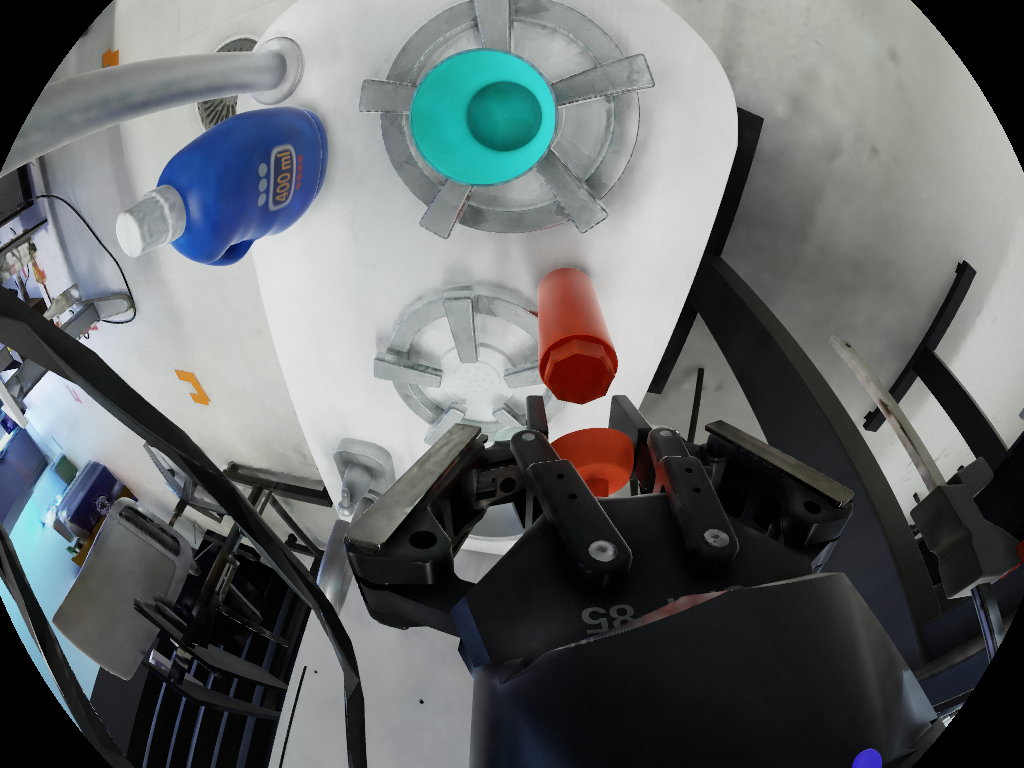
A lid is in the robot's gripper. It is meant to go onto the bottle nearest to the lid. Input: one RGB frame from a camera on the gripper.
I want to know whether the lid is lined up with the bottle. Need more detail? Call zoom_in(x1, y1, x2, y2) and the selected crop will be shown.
zoom_in(460, 270, 720, 530)
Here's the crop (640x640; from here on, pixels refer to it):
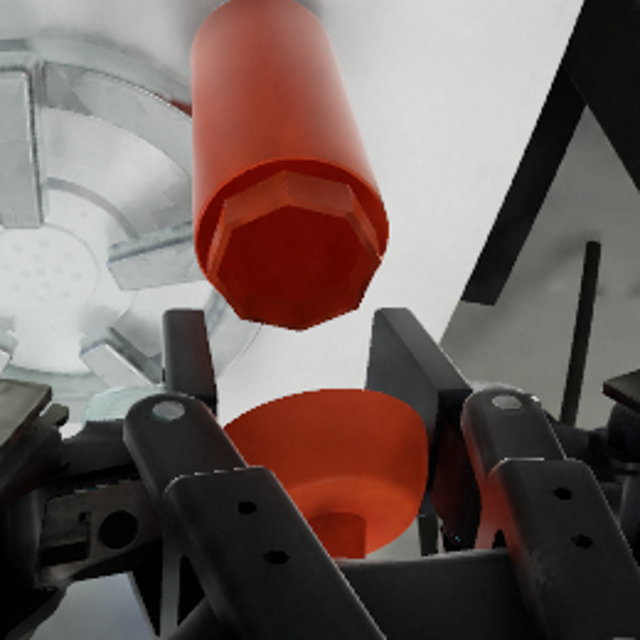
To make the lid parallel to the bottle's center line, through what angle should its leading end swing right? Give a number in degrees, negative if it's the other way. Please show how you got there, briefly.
Leading end at [313, 454]
10 mm back along its center line: [322, 510]
If it were straight, that would be at [316, 506]
The difference has a component of 6.0 px right
At about 6.72 px/mm, that's 6.0 / 6.72 = 0.9 mm
Its back end leans asin(0.9 / 10) = 5° that way, so its leading end points left
Answer: 5
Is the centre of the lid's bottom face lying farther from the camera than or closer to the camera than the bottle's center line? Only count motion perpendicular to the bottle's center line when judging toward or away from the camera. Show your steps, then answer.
Leading end at [313, 454], bottle at [294, 268]
Gap along the axis ≈ 30.2 mm
Pushed straight on, it lands at [305, 322]
Its miss has a component of 54.7 px farther from the camera
Scale that way ≈ 4.35 px/mm
Offset = 54.7 / 4.35 = 12.6 mm
Answer: farther
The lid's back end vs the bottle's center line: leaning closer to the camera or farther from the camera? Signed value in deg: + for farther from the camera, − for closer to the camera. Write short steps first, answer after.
Leading end at [313, 454]
10 mm back along its center line: [322, 510]
If it were straight, that would be at [316, 506]
The difference has a component of 5.0 px farther from the camera
At about 3.91 px/mm, that's 5.0 / 3.91 = 1.3 mm
Its back end leans asin(1.3 / 10) = 7° that way, so its leading end points closer to the camera
Answer: 7
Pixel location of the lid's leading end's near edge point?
[312, 388]
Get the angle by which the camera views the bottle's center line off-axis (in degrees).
40
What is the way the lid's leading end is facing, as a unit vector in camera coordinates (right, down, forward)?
[-0.02, -0.73, 0.68]
